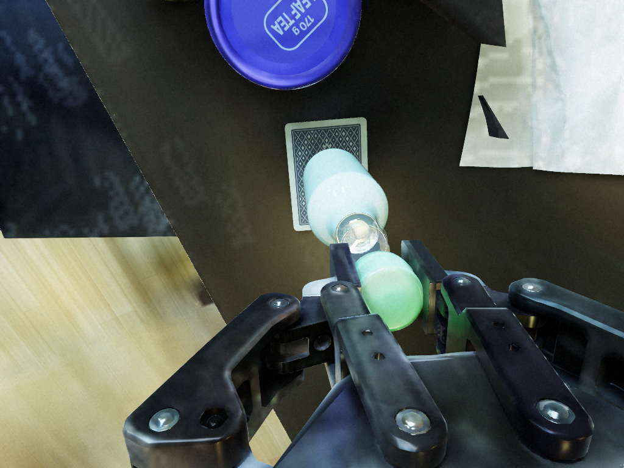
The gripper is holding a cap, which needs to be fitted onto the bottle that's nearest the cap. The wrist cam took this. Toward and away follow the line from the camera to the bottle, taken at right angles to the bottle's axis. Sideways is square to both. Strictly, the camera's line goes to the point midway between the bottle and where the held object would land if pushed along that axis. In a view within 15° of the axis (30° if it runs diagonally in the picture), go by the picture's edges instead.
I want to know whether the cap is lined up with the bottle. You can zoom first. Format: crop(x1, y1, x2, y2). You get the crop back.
crop(300, 220, 440, 360)
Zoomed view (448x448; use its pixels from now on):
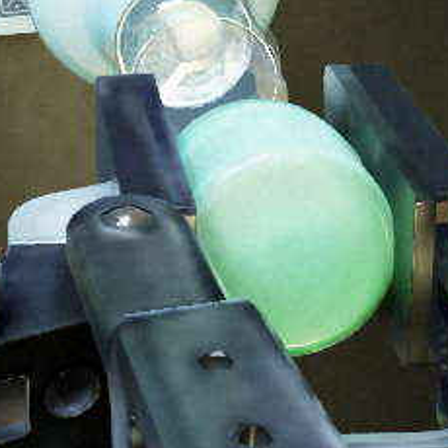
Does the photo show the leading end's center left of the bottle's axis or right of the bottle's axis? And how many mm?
Right, 0.2 mm
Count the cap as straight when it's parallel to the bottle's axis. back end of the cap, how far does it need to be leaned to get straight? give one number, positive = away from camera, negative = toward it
+9.4°
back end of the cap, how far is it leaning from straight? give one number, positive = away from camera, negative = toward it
-9.4°
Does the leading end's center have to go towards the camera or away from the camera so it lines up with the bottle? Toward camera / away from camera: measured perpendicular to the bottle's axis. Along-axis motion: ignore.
Towards
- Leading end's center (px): (254, 199)
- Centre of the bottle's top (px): (219, 122)
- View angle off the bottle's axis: 26.0°
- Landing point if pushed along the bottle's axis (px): (225, 133)
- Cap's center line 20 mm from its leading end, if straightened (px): (291, 282)
